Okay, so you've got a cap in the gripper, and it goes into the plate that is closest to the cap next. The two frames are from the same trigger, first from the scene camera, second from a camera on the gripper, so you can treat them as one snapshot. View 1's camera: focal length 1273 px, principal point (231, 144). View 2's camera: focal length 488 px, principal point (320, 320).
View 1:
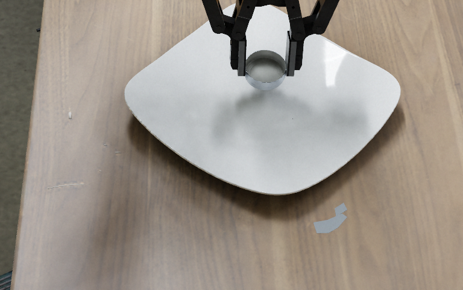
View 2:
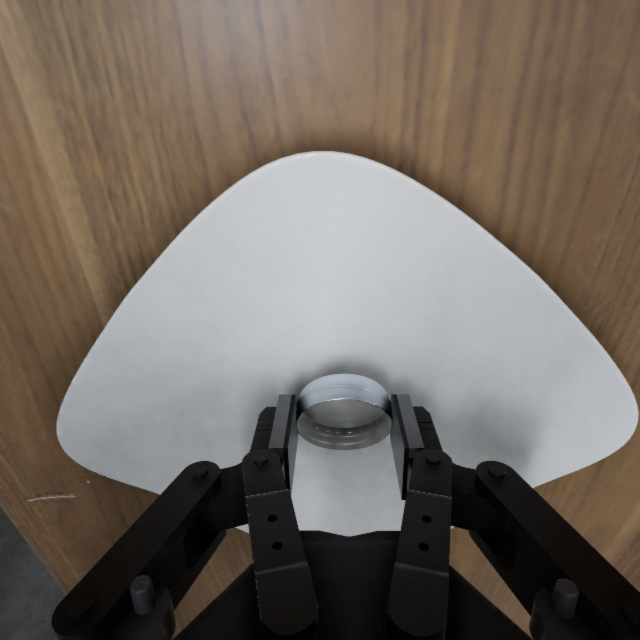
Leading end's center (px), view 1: (264, 74)
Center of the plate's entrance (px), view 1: (264, 96)
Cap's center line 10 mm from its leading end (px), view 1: (265, 68)
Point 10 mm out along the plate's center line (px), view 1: (264, 88)
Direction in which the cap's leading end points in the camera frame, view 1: [-0.05, 0.57, 0.82]
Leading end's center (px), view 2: (343, 399)
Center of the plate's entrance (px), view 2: (340, 419)
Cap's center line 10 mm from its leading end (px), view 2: (343, 420)
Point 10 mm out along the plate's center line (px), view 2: (341, 436)
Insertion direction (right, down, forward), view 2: [0.03, -0.61, 0.79]
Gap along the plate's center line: 7.2 mm
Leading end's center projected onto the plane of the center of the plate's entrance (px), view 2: (343, 386)
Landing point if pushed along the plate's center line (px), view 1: (264, 80)

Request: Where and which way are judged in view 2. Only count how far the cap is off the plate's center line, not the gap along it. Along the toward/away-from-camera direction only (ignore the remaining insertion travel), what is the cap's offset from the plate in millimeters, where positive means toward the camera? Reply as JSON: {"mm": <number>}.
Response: {"mm": 20.9}

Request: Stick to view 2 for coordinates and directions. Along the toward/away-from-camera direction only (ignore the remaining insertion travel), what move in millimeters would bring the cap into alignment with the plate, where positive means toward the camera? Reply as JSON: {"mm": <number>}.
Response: {"mm": -20.9}

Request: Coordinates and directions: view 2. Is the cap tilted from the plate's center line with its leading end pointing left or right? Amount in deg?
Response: 0°

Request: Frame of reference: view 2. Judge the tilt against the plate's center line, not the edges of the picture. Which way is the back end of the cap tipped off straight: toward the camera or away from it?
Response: The back end is tipped away from the camera.

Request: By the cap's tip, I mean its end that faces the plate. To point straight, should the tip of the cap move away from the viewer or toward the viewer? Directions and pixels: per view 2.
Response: away

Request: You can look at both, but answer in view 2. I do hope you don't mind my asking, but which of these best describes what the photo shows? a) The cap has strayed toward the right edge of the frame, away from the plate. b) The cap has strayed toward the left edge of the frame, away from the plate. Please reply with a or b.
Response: a

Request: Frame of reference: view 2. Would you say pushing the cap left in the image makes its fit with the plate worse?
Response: No

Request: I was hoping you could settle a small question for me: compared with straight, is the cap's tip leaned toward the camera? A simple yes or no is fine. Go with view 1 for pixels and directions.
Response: No

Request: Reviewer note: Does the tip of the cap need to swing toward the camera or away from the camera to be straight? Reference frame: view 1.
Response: The tip needs to swing 9° toward the camera.
